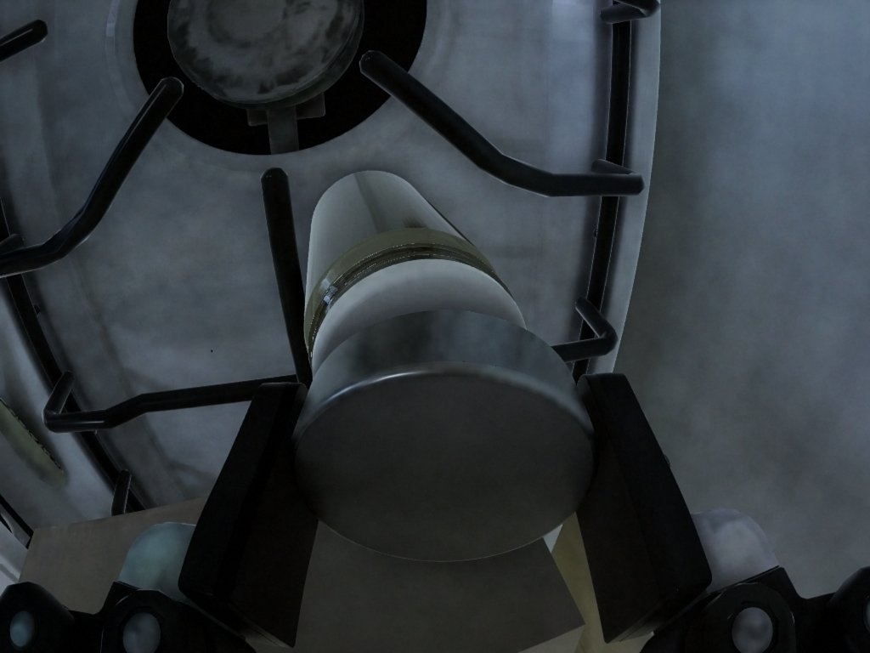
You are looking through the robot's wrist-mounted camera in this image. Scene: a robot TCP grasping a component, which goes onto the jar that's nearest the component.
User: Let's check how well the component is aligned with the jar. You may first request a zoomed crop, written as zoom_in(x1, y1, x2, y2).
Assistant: zoom_in(250, 170, 660, 580)
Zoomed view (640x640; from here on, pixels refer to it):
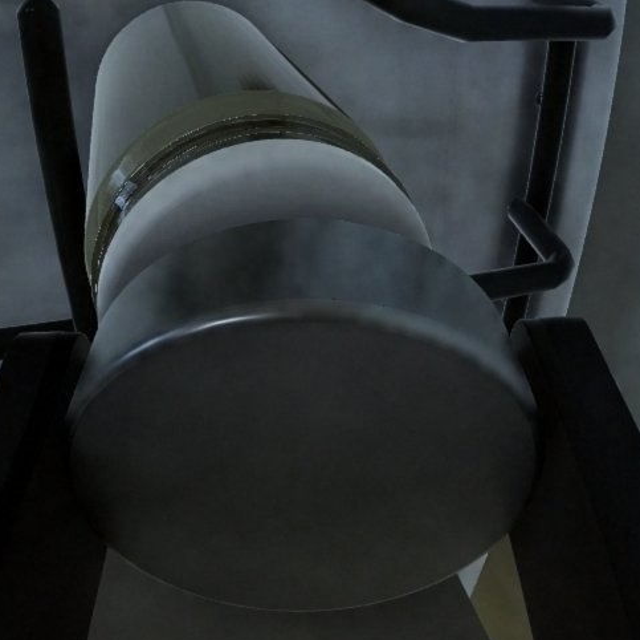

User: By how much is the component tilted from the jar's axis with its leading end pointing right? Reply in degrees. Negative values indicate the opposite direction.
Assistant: 14

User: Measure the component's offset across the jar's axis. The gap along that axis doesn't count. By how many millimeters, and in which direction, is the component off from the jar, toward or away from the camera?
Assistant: 4.2 mm away from the camera

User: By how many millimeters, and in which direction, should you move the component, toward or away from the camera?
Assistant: 4.2 mm toward the camera
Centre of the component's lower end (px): [302, 404]
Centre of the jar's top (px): [276, 319]
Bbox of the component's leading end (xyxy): [91, 217, 512, 524]
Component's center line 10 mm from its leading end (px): [302, 479]
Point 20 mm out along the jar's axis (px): [329, 450]
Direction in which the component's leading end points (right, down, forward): [0.01, -0.51, 0.86]
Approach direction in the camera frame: [-0.25, -0.49, 0.83]
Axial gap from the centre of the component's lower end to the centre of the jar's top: 9.7 mm
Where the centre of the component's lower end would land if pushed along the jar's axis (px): [279, 347]
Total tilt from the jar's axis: 15°
